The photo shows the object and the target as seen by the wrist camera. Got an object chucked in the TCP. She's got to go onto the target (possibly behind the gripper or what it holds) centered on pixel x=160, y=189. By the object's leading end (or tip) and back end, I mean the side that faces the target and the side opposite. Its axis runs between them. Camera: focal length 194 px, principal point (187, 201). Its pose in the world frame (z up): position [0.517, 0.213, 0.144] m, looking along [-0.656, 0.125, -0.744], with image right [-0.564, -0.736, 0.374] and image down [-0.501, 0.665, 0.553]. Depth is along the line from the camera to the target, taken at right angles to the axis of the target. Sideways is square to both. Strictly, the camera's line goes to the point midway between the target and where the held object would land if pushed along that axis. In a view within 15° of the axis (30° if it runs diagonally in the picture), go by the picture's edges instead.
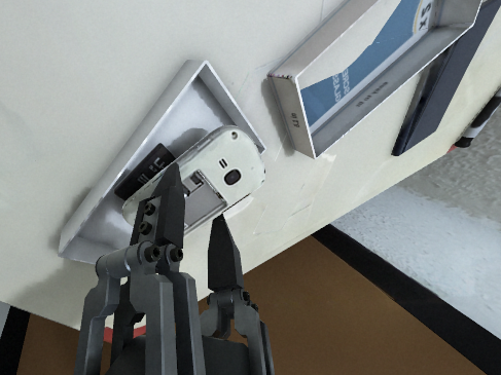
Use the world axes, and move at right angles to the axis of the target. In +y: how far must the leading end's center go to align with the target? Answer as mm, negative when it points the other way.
+21.0
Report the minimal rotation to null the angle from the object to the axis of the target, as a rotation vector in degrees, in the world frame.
[8, -2, 0]
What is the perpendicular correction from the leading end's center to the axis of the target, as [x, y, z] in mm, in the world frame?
[7.5, 21.0, 0.0]
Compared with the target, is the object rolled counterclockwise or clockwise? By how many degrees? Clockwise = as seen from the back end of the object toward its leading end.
clockwise, 1°
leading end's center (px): (193, 187)
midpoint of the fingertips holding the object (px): (197, 190)
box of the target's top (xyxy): [112, 144, 201, 223]
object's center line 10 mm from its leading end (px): (196, 195)
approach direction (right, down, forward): [-0.37, -0.55, 0.74]
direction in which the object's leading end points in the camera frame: [-0.25, -0.62, 0.75]
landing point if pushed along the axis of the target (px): (184, 177)
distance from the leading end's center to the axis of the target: 22.3 mm
